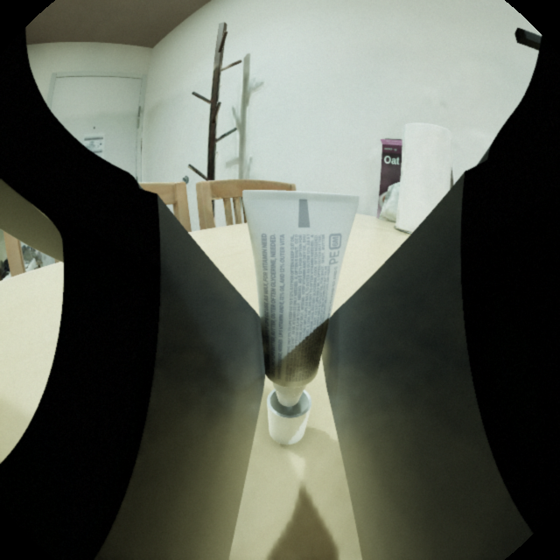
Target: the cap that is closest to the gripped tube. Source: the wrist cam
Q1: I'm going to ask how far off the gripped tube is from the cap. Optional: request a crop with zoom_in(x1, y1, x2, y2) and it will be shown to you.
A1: zoom_in(220, 330, 340, 450)
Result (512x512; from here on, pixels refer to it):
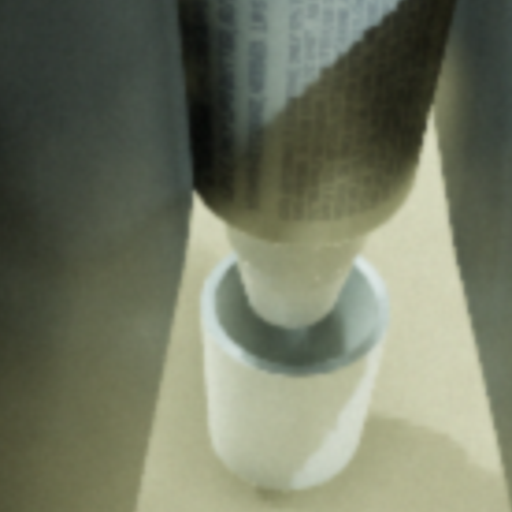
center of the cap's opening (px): [296, 302]
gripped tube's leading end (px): [291, 297]
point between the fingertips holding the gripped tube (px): [307, 40]
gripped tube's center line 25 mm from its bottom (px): [312, 60]
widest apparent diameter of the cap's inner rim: 162 px
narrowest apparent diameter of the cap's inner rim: 119 px
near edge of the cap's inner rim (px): [290, 365]
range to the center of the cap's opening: 8.6 cm

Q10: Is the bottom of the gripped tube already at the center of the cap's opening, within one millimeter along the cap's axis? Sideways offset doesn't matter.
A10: yes
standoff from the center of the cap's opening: 1 mm
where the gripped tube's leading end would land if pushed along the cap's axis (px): [290, 304]

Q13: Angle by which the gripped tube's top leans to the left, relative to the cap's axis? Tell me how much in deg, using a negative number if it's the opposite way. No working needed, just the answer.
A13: 0

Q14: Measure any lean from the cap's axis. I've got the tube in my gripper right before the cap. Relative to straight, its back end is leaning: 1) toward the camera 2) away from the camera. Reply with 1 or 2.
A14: 1

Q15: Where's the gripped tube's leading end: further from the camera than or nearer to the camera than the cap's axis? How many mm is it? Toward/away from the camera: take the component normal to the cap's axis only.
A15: 0 mm
